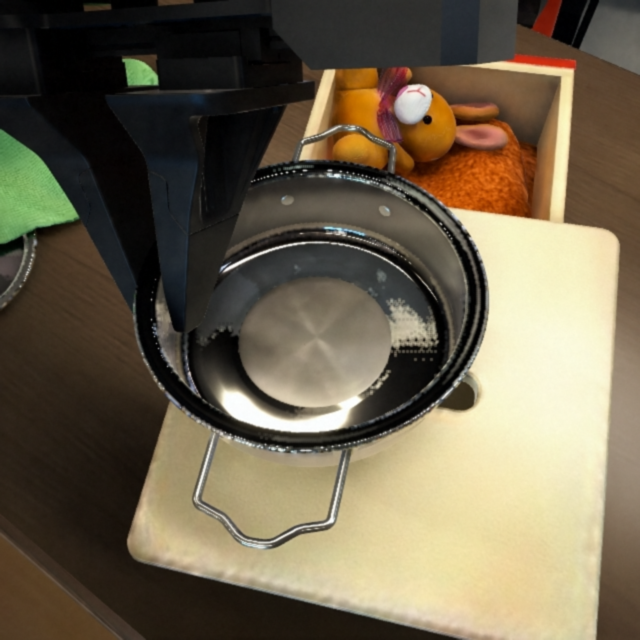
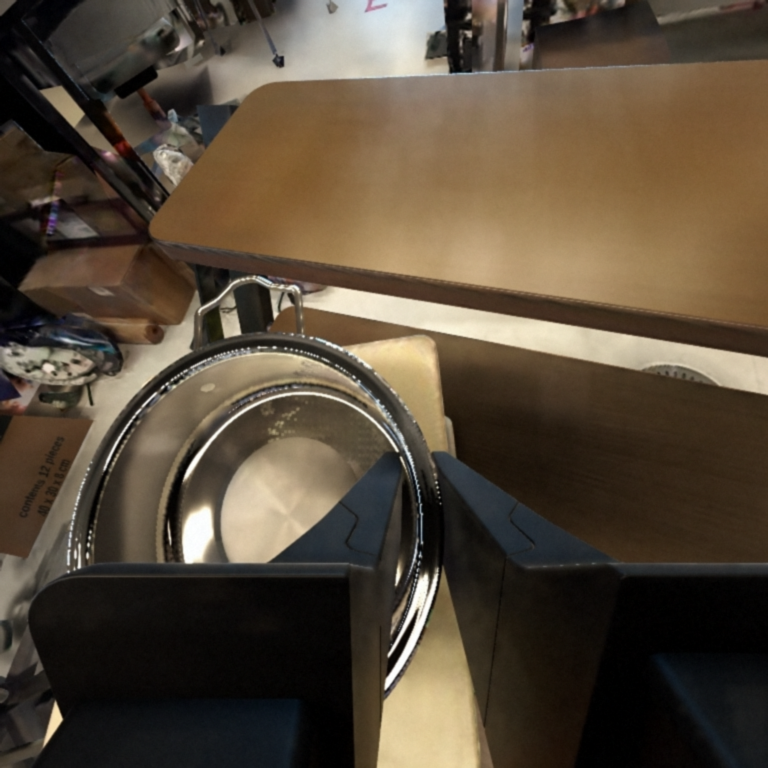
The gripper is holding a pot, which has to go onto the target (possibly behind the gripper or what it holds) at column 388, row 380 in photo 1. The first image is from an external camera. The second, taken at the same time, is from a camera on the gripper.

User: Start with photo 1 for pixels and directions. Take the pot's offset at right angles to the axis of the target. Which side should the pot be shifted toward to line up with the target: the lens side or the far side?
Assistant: the lens side
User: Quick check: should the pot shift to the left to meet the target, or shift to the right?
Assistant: It should shift to the right.
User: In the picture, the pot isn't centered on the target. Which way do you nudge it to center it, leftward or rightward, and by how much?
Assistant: Rightward, 23.1 mm
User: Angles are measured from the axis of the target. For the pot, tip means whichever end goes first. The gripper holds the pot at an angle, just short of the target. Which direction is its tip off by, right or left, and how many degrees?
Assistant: Left, 2.6 degrees
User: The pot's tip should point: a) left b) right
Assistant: b
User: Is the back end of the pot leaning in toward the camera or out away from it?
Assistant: away
